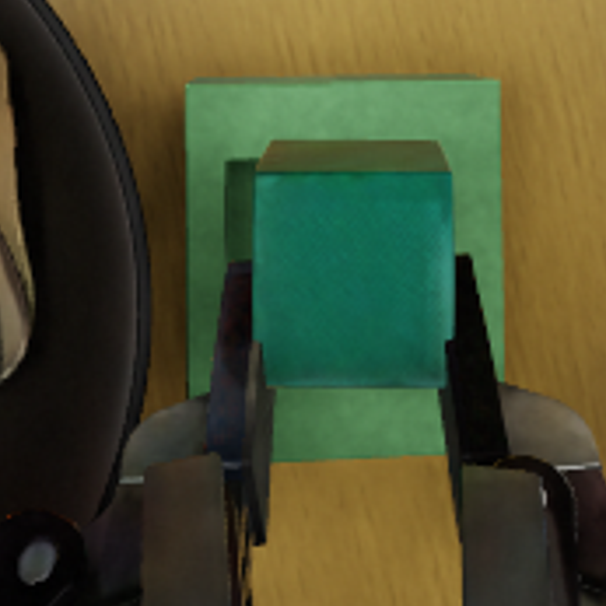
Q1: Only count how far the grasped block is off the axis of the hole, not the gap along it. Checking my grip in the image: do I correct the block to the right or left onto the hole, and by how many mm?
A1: Left, 7.5 mm
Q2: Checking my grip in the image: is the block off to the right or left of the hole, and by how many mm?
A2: Right, 7.5 mm
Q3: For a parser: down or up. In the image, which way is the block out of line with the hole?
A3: up
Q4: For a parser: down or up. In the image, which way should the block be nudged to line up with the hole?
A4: down
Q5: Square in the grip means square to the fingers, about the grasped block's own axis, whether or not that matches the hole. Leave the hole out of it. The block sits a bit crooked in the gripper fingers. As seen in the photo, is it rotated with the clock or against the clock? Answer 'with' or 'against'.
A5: with
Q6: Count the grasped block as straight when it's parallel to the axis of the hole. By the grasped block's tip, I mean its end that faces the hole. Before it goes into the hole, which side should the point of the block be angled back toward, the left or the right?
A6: It should be angled back toward the left.
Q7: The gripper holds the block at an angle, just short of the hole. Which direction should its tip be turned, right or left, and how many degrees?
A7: Left, 7.5 degrees
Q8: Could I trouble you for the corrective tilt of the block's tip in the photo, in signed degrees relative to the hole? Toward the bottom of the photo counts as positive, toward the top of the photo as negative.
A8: +5.5°
